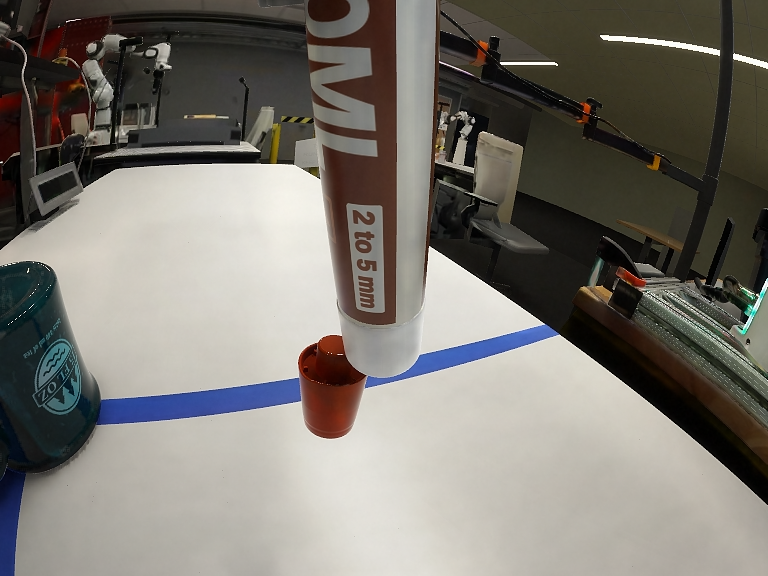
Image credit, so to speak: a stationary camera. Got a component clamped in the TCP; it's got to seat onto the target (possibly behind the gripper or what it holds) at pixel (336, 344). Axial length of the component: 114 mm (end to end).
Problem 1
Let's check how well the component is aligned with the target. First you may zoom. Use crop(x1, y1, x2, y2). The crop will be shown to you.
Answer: crop(250, 230, 490, 470)
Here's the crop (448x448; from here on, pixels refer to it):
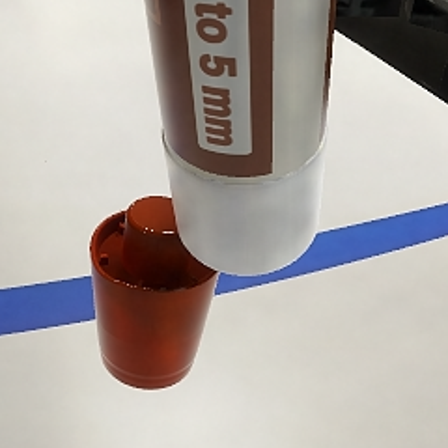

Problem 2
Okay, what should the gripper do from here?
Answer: Swing the component's top 9° to the right and 17° further from the camera, pivoting on its leading end. Move the component 11.1 mm to the left and 2.6 mm further from the camera. Then guide it straight on.
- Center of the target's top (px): (160, 213)
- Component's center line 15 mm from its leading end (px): (244, 131)
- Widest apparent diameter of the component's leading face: 142 px
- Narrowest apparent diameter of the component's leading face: 111 px
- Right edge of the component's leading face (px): (318, 220)
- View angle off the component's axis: 38°
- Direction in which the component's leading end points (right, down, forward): [0.02, 0.74, 0.67]
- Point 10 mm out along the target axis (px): (167, 148)
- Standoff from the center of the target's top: 3.4 mm
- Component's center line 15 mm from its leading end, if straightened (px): (268, 110)
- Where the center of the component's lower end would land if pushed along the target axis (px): (243, 238)
